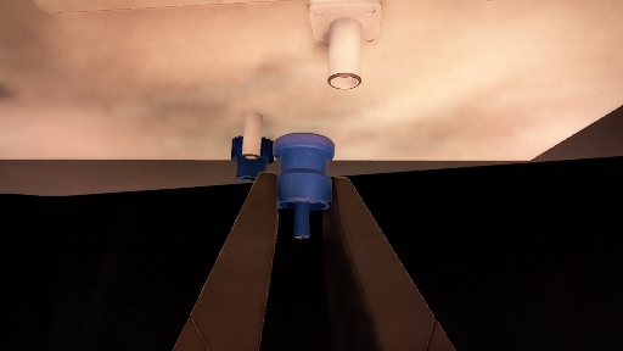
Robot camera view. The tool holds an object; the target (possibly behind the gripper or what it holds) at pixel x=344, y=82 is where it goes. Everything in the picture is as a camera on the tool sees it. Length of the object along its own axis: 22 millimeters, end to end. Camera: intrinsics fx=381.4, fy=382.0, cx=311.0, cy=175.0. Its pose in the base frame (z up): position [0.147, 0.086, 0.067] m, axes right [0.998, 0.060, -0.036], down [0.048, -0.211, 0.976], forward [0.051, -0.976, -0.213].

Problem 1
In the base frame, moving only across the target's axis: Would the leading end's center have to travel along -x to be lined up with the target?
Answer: no

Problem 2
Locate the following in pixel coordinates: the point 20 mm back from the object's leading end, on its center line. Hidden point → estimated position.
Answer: [301, 229]

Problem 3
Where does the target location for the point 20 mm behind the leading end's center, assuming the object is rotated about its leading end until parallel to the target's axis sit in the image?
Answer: [300, 229]

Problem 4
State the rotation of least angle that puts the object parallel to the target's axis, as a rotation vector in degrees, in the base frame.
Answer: [4, 0, 0]

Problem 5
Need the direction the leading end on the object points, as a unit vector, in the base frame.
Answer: [-0.01, -0.06, -1.00]

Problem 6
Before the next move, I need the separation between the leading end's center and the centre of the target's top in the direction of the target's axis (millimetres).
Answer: 16.7 mm

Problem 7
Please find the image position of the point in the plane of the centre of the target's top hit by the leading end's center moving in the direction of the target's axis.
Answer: [306, 77]

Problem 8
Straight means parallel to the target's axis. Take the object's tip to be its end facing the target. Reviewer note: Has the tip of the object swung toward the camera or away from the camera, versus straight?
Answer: The tip has swung 3.5° away from the camera.

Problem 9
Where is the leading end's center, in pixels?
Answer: [304, 143]

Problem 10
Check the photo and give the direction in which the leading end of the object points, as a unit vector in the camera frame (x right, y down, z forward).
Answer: [0.02, -0.96, 0.27]

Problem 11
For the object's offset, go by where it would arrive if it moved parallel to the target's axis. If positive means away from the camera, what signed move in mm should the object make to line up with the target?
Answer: +2.2 mm

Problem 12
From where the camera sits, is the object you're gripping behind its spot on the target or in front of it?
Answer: In front

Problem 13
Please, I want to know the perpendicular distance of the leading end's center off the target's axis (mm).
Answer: 9.5 mm
